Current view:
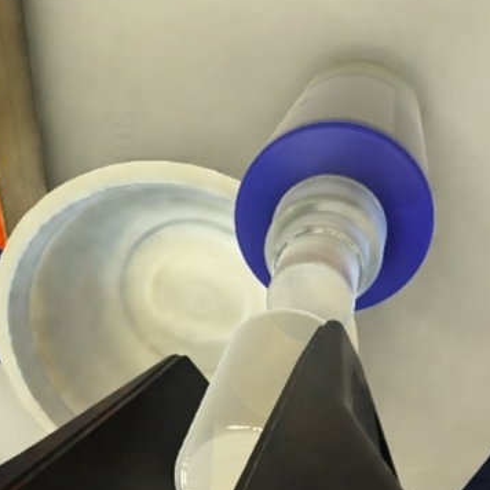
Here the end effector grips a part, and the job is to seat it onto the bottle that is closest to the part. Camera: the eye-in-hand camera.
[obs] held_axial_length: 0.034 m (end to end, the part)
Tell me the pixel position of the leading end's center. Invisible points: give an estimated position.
(288, 368)

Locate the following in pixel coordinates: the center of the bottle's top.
(309, 304)

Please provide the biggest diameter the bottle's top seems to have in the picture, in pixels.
90 px

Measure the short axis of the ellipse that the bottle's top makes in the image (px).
81 px

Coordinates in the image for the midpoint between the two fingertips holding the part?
(259, 356)

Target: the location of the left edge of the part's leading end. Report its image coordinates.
(225, 351)

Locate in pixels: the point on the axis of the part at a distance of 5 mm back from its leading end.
(284, 382)

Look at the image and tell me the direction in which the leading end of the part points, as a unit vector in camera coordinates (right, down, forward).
[0.21, -0.43, 0.88]

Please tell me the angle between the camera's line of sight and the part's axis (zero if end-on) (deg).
30°

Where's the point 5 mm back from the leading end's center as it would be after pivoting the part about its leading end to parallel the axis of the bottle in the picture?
(284, 382)

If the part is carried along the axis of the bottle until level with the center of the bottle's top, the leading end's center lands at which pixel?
(303, 311)

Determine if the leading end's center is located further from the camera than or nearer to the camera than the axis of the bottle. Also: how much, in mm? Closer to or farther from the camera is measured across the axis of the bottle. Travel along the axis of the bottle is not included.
further, 1.9 mm

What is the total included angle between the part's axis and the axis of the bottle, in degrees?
1°

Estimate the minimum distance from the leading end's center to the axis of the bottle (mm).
2.1 mm
